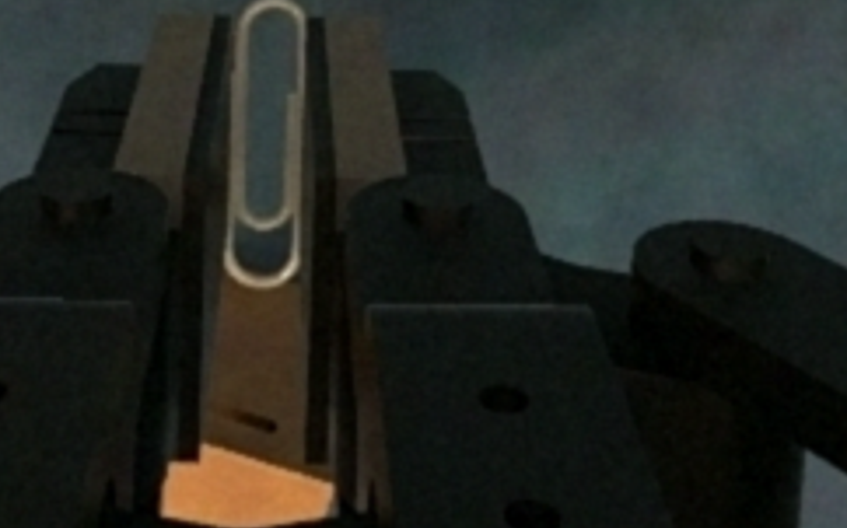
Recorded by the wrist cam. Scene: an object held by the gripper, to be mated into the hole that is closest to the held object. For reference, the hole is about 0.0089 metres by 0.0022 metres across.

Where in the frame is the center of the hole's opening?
(234, 414)
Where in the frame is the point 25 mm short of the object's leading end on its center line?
(269, 35)
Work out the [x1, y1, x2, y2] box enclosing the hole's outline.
[190, 394, 278, 434]
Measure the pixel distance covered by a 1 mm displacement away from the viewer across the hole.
5.7
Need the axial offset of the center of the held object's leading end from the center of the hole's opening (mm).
16.1 mm
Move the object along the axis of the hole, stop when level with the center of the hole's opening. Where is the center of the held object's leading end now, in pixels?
(210, 438)
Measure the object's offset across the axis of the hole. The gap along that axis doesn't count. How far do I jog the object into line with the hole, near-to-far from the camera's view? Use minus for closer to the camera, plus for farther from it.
+5.3 mm
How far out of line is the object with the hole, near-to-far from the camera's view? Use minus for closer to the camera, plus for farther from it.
-5.3 mm
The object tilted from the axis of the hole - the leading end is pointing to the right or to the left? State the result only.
right
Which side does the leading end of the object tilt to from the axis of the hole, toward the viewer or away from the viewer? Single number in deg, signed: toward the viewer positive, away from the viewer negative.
-3
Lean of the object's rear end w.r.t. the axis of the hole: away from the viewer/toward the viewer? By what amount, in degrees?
toward, 3°
